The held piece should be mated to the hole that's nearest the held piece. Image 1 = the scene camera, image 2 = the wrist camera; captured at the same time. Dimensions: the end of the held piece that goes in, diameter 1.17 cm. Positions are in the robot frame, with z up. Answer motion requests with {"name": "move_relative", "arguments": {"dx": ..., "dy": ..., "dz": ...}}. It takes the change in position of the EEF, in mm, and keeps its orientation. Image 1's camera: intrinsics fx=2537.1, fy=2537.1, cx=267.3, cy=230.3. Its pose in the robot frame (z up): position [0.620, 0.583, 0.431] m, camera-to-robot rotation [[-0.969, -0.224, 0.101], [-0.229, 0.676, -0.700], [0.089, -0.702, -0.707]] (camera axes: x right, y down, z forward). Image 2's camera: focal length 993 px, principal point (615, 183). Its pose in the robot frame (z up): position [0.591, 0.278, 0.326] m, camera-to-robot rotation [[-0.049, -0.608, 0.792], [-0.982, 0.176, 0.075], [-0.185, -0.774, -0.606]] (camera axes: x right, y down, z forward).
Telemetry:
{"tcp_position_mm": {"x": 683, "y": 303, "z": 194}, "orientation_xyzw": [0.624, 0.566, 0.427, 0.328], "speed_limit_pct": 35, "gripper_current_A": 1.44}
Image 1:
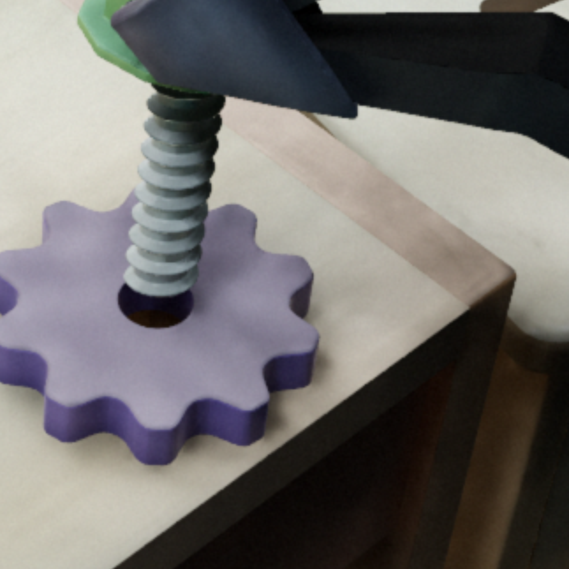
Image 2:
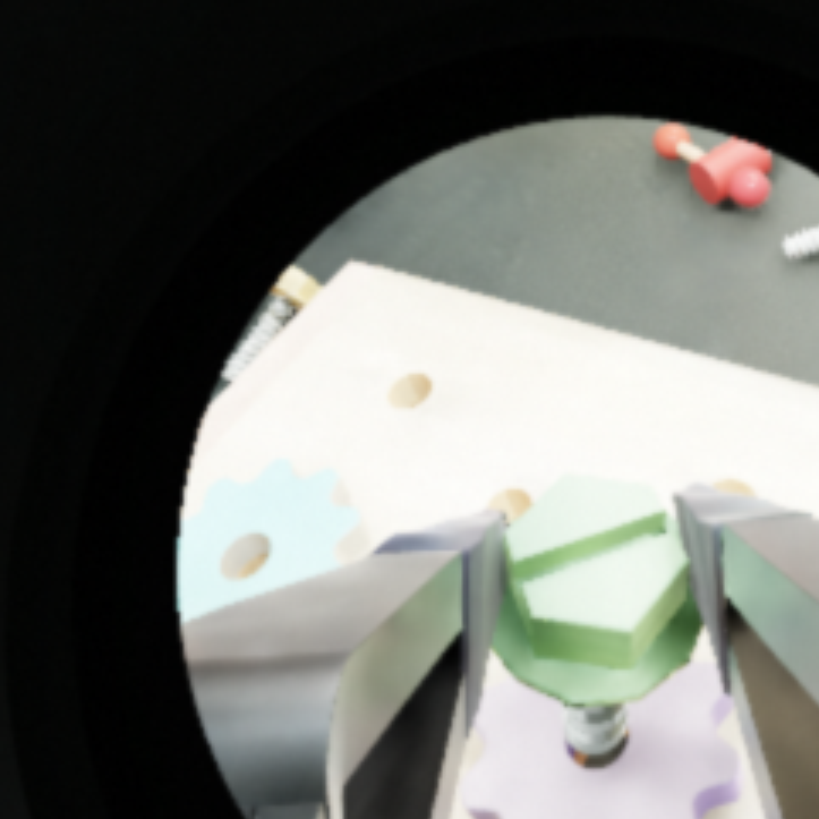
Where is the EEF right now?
{"x": 683, "y": 303, "z": 194}
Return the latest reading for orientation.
[0.624, 0.566, 0.427, 0.328]
